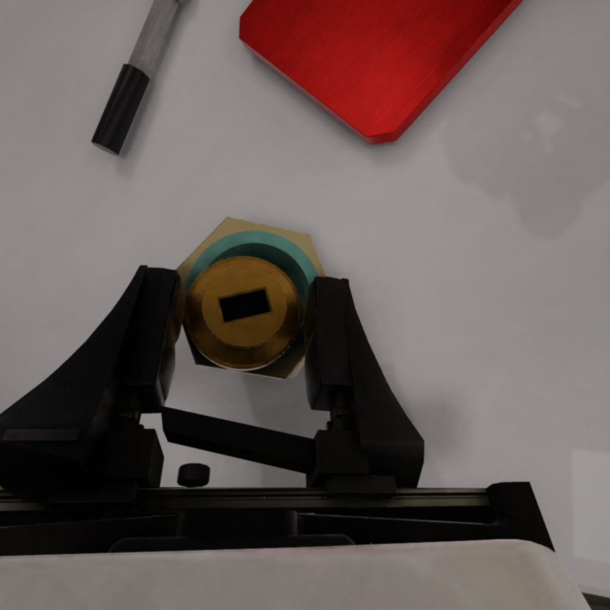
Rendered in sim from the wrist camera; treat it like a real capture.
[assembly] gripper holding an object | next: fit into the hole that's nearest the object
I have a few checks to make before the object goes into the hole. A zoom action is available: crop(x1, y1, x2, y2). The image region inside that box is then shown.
crop(80, 110, 380, 410)
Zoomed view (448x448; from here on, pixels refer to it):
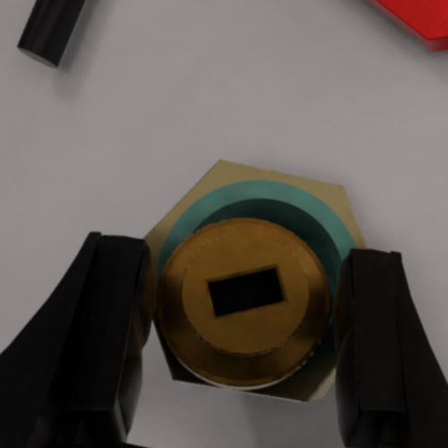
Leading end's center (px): [245, 307]
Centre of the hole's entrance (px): [262, 277]
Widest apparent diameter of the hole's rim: 166 px
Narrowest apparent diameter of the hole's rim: 160 px
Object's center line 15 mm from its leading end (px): [246, 293]
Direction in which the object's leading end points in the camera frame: [-0.16, 0.25, 0.96]
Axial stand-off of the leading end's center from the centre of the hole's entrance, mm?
Unclear from nearly end-on: probably 0 to 15 mm. A look from the side would help.
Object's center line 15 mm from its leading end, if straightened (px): [246, 298]
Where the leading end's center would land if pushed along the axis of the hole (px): [244, 308]
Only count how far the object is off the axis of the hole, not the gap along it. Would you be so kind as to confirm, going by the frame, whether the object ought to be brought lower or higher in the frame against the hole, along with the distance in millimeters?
Higher, 8.6 mm
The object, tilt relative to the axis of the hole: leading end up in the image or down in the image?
Down
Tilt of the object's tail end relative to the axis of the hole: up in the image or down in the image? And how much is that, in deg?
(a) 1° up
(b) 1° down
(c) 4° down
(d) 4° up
d
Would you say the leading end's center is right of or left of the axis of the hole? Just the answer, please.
Left
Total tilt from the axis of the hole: 4°
